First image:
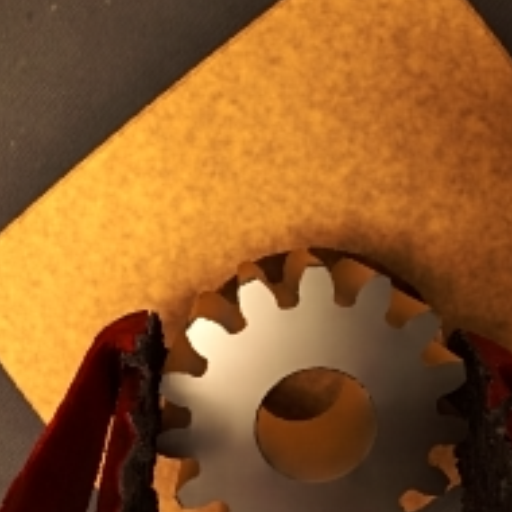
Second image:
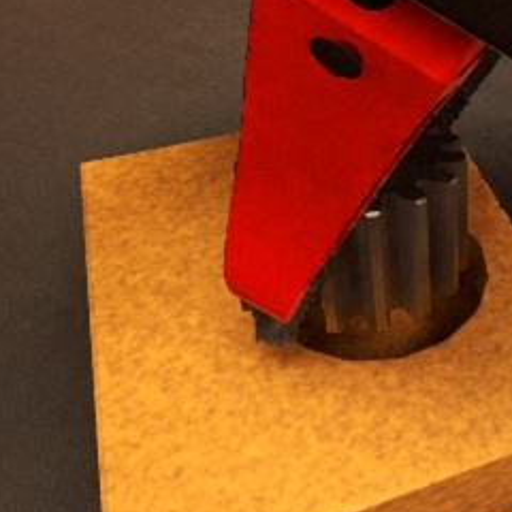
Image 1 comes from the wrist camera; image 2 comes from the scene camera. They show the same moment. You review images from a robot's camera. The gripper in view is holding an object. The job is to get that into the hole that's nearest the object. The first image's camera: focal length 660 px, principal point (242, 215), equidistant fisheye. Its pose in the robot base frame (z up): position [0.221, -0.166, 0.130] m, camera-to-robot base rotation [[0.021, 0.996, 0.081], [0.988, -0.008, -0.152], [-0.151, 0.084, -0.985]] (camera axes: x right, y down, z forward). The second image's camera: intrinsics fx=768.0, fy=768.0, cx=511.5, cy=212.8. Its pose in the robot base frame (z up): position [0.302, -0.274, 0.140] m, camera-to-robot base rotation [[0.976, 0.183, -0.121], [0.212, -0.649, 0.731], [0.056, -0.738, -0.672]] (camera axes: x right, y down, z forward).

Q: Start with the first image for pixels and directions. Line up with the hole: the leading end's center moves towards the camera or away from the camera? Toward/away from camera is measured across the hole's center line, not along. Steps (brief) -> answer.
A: The first image: leading end at (298, 376), hole at (315, 379)
The second image: leading end at (363, 264), hole at (377, 271)
Let g be the gap along the axis, d the offset away from the first image's camera, and s the offset to the right in the first image
s ≈ -2.9 mm
In the first image it looks 0.0 mm out along the axis: 0.33 g + 0.94 d + 0.04 s = 0.0
In the second image it looks 1.7 mm out along the axis: 0.69 g - 0.39 d + 0.61 s = 1.7
Solving: g = 4.3 mm, d = -1.4 mm
Answer: Away
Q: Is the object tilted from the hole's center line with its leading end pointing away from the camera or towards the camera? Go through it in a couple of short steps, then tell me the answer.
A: Leading end at (298, 376)
20 mm back along its center line: (312, 414)
If it were straight, that would be at (287, 423)
The difference has a component of 11.9 px towards the camera
At about 6.71 px/mm, that's 11.9 / 6.71 = 1.8 mm
Its rear end leans asin(1.8 / 20) = 5° that way, so its leading end points away from the camera
Answer: Away
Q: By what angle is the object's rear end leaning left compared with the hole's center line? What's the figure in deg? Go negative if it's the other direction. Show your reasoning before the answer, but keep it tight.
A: Leading end at (298, 376)
20 mm back along its center line: (312, 414)
If it were straight, that would be at (287, 423)
The difference has a component of 22.4 px right
At about 7.35 px/mm, that's 22.4 / 7.35 = 3.0 mm
Its rear end leans asin(3.0 / 20) = 9° that way, so its leading end points left
Answer: -9
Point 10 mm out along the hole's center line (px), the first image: (312, 399)
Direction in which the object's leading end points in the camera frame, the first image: [-0.01, -0.02, 1.00]
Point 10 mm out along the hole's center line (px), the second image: (374, 237)
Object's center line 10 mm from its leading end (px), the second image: (359, 223)
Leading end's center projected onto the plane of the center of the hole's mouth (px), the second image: (364, 279)
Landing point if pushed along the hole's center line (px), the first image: (300, 368)
